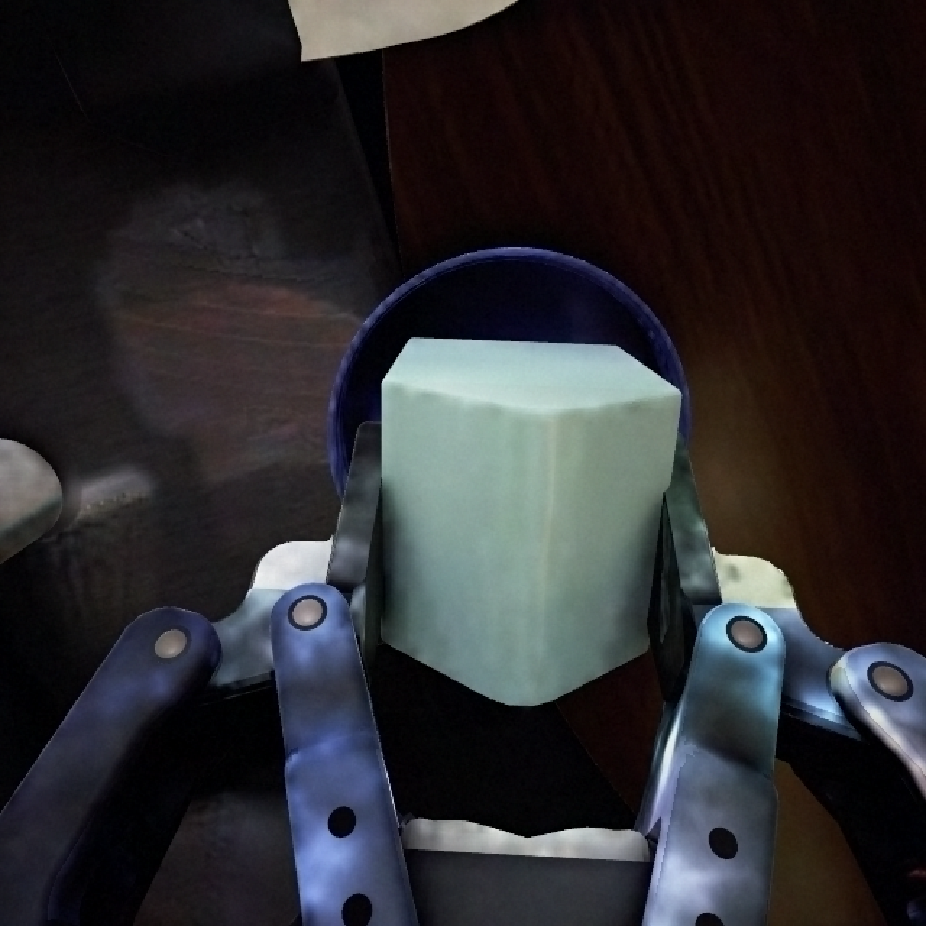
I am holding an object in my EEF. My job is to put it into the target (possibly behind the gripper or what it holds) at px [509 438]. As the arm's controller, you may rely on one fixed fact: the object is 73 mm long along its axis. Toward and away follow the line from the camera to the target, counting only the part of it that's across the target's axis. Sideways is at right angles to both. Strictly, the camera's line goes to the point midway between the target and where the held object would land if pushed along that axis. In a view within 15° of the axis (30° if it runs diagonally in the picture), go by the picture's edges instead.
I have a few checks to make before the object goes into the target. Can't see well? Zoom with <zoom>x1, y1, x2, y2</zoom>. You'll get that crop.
<zoom>200, 160, 760, 720</zoom>
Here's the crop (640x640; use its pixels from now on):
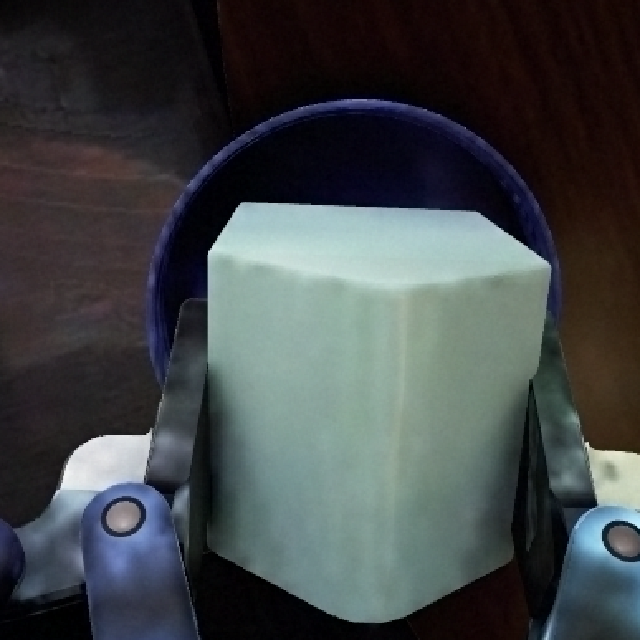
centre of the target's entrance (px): (353, 317)
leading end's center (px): (351, 320)
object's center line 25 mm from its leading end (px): (357, 355)
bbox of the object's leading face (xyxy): [235, 201, 478, 430]
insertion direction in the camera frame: [-0.03, -0.28, 0.96]
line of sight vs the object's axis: 15.8°
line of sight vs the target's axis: 15.0°
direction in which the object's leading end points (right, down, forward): [0.02, -0.30, 0.95]
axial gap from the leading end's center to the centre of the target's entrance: 2.1 mm
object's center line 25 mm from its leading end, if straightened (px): (363, 352)

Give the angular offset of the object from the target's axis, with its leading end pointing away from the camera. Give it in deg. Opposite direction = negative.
-0.3

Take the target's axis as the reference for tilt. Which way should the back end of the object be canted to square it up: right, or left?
It should be canted right.

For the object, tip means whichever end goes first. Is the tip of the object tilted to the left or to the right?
The tip is tilted to the right.

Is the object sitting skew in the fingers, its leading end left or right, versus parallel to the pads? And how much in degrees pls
1.2° left
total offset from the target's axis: 0.7 mm
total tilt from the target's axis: 3.1°
